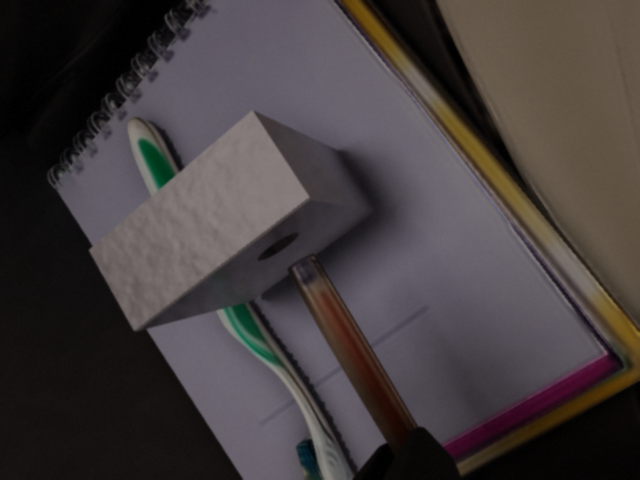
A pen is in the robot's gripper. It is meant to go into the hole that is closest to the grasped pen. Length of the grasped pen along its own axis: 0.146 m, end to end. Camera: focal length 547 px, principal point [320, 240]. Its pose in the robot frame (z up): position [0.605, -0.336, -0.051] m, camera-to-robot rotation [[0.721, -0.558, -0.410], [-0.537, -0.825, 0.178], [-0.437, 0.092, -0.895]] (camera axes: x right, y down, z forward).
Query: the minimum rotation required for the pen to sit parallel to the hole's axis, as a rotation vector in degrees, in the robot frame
[2, 0, 1]
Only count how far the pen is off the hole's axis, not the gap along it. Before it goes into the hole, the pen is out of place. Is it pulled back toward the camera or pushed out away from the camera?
Pulled back
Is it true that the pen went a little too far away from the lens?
No
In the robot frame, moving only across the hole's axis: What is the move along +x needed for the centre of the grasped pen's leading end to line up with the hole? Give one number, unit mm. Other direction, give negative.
-4
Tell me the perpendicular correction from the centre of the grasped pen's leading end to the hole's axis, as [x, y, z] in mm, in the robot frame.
[-3.9, 0.0, -0.7]
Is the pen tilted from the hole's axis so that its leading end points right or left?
Right
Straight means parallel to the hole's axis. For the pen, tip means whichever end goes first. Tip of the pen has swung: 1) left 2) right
2
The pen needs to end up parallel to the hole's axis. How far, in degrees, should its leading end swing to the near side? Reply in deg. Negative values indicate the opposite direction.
+1
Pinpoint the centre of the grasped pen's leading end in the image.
[300, 261]
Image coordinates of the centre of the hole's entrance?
[278, 246]
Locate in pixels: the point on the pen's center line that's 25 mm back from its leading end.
[344, 337]
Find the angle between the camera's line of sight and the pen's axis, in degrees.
79
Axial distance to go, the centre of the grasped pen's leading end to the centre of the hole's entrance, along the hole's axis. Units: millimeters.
8 mm
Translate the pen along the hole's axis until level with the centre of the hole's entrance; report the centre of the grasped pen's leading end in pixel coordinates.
[286, 239]
